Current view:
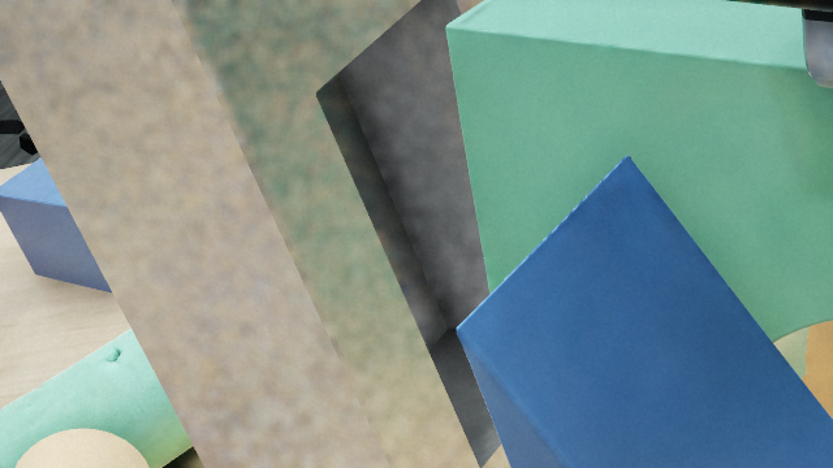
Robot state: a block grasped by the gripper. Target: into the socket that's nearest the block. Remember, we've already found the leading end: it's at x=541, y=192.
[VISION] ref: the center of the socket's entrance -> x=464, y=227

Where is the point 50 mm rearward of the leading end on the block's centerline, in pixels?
x=818, y=244
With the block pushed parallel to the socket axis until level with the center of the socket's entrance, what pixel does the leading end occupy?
x=443, y=192
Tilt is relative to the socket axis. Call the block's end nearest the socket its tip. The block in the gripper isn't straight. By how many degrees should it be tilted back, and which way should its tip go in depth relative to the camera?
3°, tip away from the camera
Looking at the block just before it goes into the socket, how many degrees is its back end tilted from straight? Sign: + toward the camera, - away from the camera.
-3°
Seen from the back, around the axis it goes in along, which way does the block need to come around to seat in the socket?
Counterclockwise
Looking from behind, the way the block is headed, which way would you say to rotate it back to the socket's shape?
Counterclockwise.
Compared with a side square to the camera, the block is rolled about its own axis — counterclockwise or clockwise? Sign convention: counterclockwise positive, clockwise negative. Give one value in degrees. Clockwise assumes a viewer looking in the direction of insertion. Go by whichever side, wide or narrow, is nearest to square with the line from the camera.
32
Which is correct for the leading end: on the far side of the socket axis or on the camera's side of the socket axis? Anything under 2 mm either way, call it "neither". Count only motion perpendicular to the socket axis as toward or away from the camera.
Camera's side
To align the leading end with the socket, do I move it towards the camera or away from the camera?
Away
